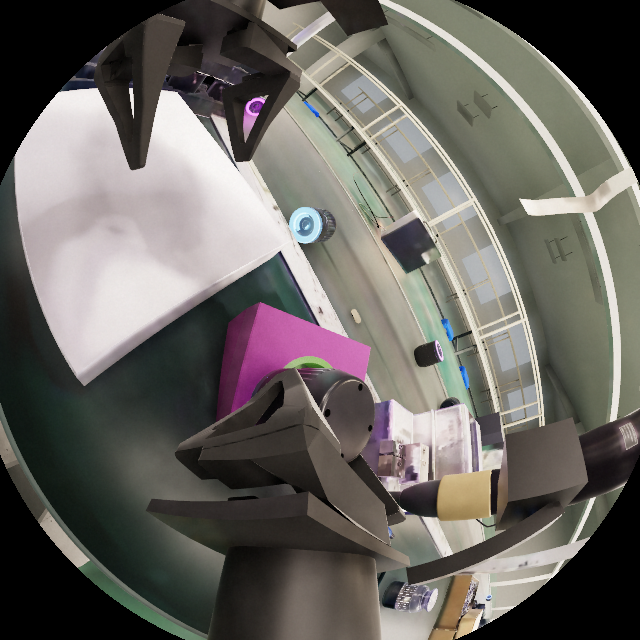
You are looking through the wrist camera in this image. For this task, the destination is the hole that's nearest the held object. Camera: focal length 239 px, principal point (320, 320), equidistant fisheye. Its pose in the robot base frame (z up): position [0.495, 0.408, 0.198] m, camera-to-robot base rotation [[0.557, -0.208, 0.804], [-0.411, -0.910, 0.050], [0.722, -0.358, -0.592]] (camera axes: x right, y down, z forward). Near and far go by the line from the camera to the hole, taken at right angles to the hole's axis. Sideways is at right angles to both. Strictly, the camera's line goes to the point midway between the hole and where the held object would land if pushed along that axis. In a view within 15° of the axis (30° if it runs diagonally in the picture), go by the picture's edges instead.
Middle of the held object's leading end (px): (282, 406)
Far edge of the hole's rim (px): (334, 407)
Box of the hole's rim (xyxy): [276, 362, 336, 432]
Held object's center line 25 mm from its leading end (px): (304, 411)
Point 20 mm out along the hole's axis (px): (323, 402)
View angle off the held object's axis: 36.5°
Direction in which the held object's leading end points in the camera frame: [-0.70, 0.13, 0.71]
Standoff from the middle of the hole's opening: 0.93 cm

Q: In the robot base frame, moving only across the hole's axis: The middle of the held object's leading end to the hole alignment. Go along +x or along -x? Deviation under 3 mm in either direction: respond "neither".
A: +x

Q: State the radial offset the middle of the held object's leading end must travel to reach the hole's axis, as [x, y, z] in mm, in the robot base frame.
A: [26.8, -9.2, 6.8]

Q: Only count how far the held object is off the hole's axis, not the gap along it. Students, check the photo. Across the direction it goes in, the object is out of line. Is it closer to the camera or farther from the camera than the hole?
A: Closer

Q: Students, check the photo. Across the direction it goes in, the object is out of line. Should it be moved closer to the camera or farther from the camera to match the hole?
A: Farther

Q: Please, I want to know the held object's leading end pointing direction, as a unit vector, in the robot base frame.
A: [0.15, 0.20, -0.97]

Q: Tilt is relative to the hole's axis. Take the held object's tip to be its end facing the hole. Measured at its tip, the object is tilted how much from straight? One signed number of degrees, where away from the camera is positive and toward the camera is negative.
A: -6.9°

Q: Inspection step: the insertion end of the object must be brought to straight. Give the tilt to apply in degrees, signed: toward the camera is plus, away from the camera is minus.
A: -6.9°

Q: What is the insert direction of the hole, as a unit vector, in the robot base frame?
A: [0.30, 0.19, -0.93]

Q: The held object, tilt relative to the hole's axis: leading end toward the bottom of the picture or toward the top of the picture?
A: Down

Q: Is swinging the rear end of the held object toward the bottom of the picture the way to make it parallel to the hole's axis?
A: Yes
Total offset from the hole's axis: 2.92 cm
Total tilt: 8.7°
